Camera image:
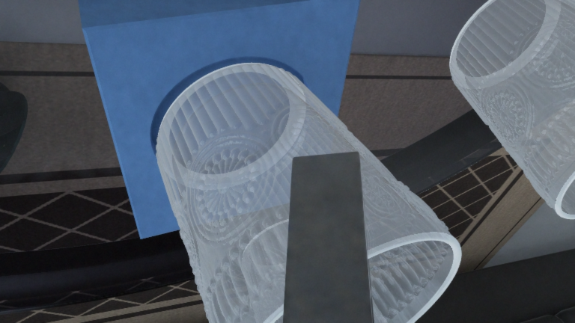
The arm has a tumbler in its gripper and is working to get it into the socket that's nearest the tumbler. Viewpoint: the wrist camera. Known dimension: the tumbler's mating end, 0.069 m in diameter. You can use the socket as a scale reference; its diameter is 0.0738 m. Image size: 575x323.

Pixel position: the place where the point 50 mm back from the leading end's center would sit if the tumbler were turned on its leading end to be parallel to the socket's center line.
(270, 219)
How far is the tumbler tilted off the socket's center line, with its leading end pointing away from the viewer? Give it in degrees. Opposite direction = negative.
0.0
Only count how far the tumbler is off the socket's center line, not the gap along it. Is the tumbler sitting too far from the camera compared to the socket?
No
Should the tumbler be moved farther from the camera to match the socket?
Yes
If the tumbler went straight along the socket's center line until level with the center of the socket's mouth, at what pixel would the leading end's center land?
(228, 117)
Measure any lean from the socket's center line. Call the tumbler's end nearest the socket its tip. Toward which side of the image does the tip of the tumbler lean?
Left
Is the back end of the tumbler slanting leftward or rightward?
It slants rightward.
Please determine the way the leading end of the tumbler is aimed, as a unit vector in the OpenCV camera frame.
[-0.45, -0.66, 0.61]
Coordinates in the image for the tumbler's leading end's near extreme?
(209, 70)
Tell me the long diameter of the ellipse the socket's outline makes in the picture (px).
168 px
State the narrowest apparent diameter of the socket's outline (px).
120 px
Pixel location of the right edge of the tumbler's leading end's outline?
(298, 93)
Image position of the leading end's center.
(232, 126)
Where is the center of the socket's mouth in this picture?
(235, 127)
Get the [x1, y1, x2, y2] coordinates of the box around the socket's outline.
[150, 56, 312, 183]
